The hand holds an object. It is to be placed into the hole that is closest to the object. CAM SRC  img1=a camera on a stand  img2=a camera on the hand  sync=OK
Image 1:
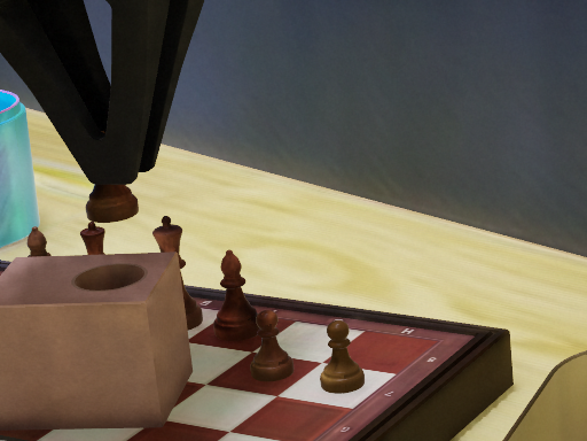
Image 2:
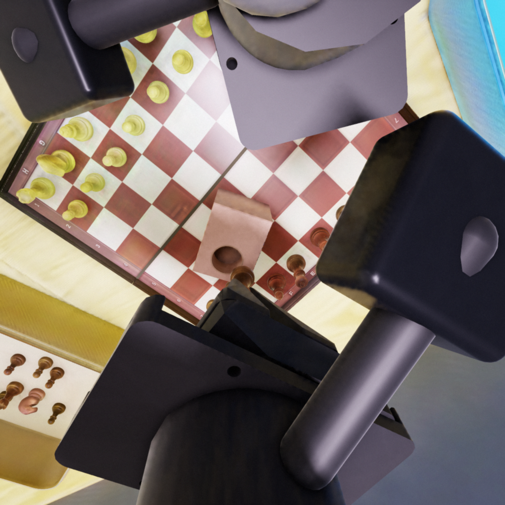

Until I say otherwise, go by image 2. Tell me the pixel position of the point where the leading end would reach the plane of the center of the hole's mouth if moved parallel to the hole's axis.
x=242, y=265
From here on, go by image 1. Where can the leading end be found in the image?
x=113, y=214
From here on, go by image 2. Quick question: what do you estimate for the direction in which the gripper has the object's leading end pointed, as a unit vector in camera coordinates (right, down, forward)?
[-0.04, -0.42, 0.91]
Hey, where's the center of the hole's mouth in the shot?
x=226, y=260
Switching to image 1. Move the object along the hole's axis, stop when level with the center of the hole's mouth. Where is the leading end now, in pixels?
x=119, y=263
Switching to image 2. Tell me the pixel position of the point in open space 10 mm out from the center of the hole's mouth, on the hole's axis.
x=226, y=266
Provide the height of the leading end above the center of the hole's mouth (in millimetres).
15.4
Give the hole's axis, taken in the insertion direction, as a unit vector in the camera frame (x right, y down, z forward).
[-0.02, -0.42, 0.91]
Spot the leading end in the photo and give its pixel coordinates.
x=242, y=276
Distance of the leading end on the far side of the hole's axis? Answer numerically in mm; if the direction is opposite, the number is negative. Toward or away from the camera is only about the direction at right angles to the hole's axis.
3.0
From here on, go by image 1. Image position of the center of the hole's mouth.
x=109, y=277
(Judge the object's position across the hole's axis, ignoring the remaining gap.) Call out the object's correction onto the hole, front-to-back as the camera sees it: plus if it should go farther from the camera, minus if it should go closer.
-10.7 mm
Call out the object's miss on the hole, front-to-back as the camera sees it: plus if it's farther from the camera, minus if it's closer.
+10.7 mm
